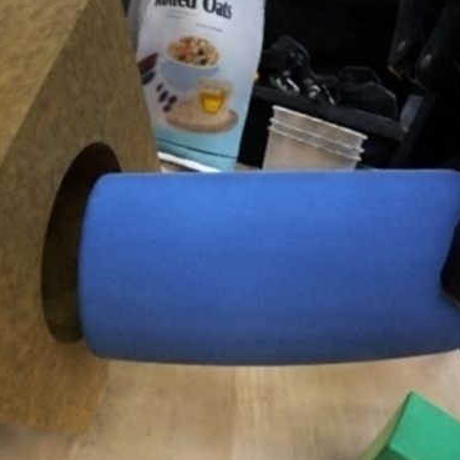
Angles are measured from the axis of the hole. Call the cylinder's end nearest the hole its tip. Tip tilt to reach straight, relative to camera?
5° away from the camera.
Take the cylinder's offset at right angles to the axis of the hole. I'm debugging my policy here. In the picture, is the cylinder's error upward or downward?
Downward
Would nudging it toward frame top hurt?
No
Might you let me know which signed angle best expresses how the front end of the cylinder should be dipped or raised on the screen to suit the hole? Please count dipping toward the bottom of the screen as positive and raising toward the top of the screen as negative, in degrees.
-8°
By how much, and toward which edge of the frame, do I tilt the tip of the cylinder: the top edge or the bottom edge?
8° toward the top edge
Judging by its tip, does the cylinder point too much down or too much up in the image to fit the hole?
down
